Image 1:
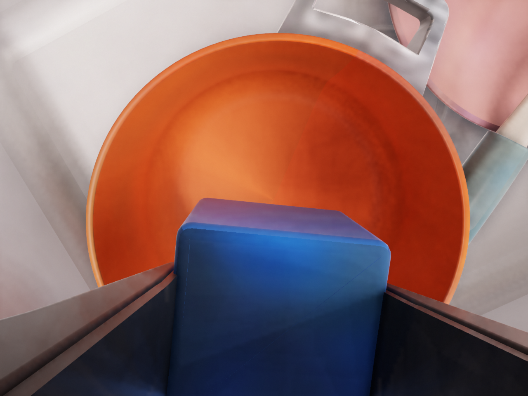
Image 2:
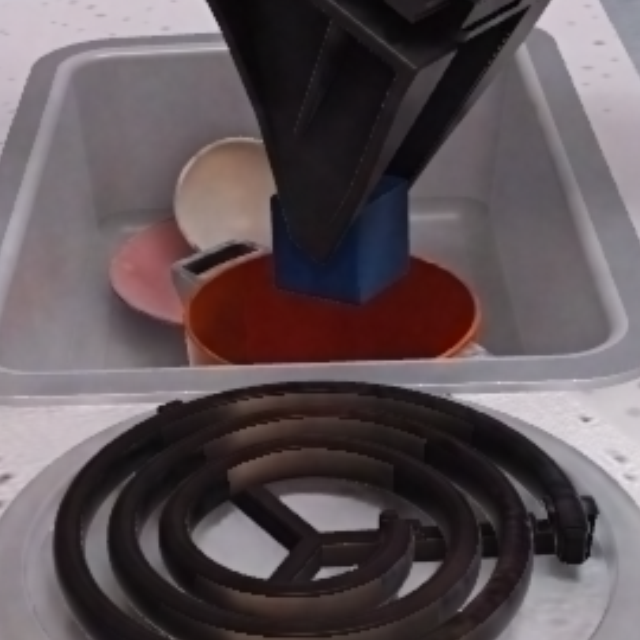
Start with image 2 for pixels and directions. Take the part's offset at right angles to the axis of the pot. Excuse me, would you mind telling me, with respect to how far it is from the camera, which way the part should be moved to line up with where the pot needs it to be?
Farther from the camera
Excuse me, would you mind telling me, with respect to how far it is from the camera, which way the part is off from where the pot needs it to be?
Too near the camera
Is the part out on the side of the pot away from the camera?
No
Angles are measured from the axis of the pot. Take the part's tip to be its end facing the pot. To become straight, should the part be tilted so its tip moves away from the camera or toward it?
It should be tilted so its tip moves away from the camera.
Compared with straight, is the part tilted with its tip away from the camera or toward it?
It's tilted with its tip toward the camera.
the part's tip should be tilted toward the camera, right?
no
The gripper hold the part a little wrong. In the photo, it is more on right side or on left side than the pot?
Right side
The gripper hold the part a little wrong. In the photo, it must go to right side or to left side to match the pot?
Left side
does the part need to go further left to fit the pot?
yes
